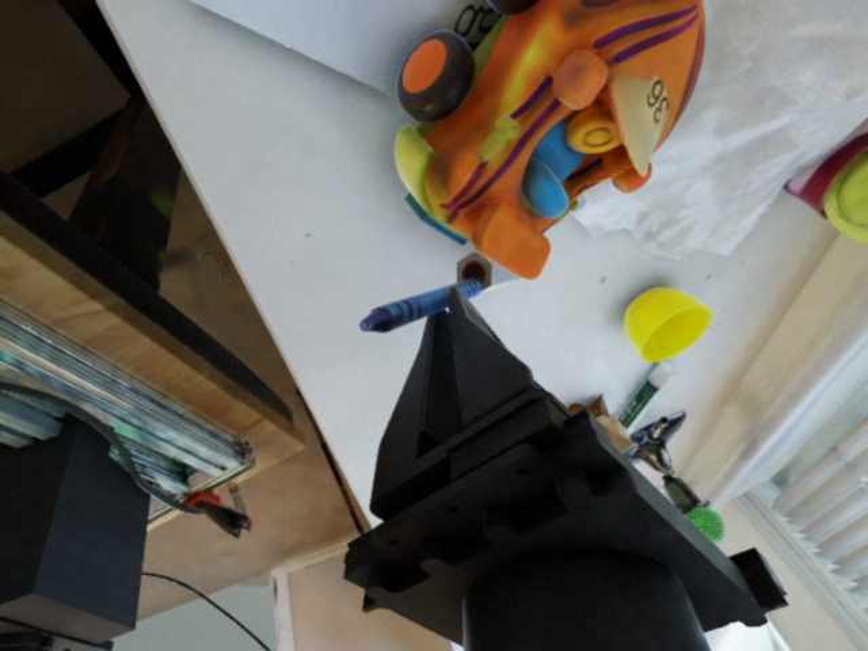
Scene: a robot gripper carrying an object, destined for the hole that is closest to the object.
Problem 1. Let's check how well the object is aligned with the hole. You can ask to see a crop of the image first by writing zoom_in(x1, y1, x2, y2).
zoom_in(430, 200, 570, 340)
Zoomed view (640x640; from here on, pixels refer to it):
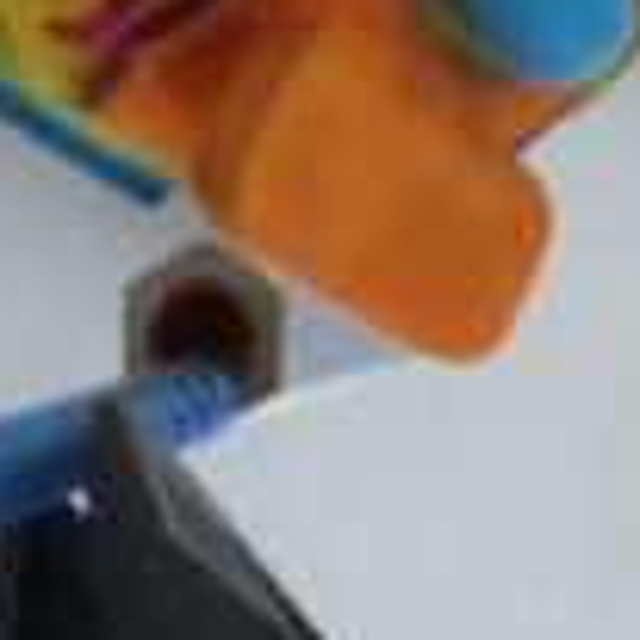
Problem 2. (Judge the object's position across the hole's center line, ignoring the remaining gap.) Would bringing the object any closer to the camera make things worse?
No
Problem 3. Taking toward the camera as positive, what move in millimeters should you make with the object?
1 mm
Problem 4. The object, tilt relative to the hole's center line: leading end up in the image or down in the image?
Up
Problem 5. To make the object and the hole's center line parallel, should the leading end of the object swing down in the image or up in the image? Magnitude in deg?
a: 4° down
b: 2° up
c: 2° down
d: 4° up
c
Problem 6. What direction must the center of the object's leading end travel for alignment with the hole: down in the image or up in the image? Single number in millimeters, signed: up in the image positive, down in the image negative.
6
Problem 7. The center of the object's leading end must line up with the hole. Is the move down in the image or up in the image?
Up
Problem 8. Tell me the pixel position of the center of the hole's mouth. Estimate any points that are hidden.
(200, 338)
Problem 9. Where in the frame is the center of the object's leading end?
(196, 401)
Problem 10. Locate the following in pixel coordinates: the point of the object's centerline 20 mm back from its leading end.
(116, 429)
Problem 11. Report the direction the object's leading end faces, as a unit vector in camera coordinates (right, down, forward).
[0.45, -0.20, 0.87]
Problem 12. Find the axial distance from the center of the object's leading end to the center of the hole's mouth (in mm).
2
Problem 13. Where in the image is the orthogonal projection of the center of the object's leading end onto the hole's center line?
(192, 339)
